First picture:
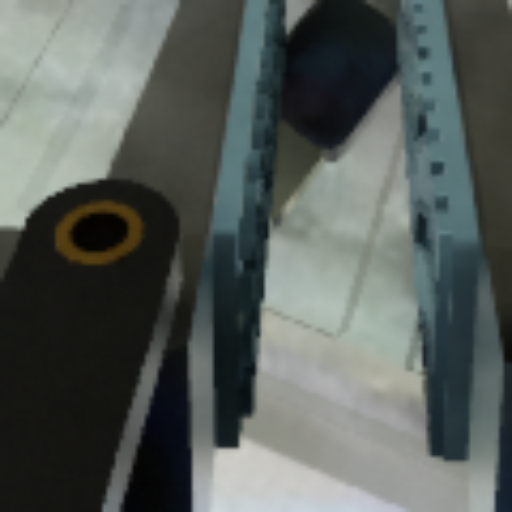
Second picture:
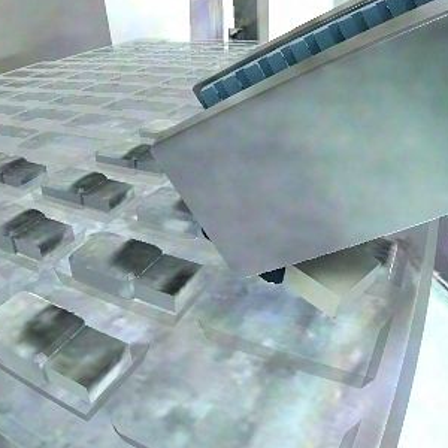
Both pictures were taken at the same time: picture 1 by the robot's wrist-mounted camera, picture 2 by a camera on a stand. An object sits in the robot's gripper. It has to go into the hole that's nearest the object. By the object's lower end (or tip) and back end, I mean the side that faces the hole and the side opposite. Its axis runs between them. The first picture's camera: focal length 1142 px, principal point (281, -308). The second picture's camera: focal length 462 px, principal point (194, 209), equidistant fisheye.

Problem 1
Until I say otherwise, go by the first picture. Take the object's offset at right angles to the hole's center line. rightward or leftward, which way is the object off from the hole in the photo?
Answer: leftward

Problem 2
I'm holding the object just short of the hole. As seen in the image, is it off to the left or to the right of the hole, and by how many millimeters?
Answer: To the left, 2 mm

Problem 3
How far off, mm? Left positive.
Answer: 2 mm

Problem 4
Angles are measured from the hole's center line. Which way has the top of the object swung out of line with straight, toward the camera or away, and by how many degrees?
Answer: Toward the camera, 7.0°

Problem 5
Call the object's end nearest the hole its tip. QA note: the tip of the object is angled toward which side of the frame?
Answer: Right

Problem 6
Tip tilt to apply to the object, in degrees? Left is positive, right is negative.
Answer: +3.6°

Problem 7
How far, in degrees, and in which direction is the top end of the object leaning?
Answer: 3.6° to the left

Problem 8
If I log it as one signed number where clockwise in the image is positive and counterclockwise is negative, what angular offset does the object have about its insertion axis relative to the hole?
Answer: 19.0°

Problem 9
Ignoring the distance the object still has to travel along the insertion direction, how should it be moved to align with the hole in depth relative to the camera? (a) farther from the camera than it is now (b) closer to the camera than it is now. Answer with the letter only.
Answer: b
